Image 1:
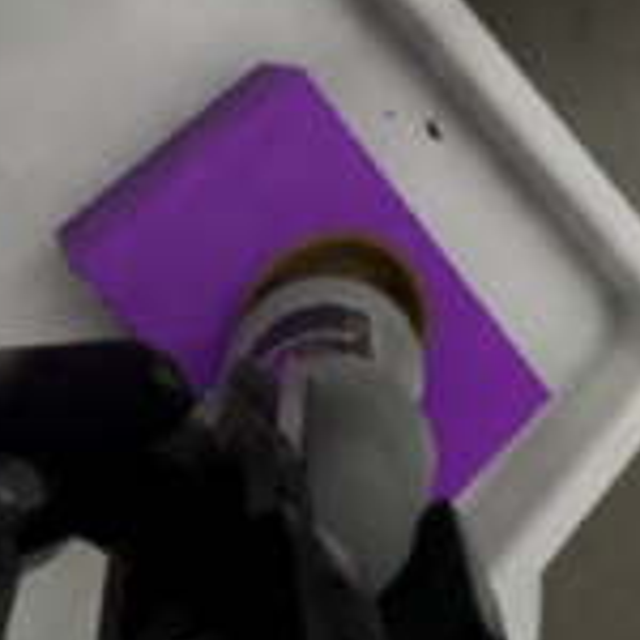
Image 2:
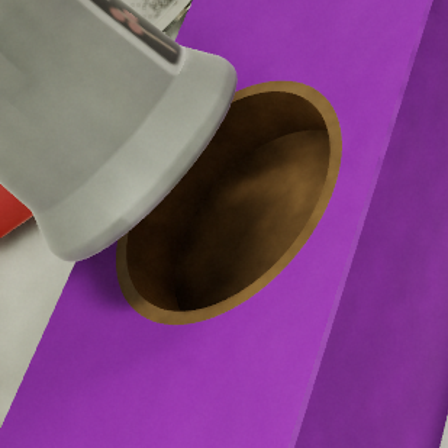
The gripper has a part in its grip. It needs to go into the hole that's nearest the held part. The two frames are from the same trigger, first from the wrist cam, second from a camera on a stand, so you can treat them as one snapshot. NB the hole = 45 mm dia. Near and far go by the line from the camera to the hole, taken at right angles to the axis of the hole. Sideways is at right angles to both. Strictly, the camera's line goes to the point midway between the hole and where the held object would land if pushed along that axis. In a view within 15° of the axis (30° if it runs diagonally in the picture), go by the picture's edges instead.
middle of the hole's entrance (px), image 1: [335, 334]
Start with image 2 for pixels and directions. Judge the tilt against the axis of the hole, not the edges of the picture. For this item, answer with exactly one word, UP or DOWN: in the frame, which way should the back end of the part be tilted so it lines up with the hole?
DOWN
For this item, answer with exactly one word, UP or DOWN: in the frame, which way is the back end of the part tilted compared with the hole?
UP
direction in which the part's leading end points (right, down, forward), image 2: [0.64, 0.64, 0.43]
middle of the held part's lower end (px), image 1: [325, 371]
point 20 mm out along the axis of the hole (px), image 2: [148, 134]
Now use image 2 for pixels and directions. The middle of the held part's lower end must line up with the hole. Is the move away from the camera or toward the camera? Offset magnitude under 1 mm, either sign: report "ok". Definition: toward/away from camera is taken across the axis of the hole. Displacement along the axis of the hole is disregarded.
toward
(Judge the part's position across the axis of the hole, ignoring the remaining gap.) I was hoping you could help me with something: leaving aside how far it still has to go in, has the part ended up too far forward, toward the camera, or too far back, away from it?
back
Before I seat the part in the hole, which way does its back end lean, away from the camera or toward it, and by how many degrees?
Away from the camera, by 18.1 degrees.
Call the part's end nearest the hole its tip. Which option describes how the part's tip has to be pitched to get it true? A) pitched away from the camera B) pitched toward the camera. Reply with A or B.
A
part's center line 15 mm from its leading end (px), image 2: [82, 106]
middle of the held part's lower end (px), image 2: [150, 162]
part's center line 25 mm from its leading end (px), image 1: [326, 416]
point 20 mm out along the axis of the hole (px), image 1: [365, 359]
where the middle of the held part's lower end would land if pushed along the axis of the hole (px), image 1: [309, 356]
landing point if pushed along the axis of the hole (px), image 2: [194, 195]
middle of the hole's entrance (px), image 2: [225, 195]
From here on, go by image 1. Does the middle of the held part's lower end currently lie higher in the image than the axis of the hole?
no
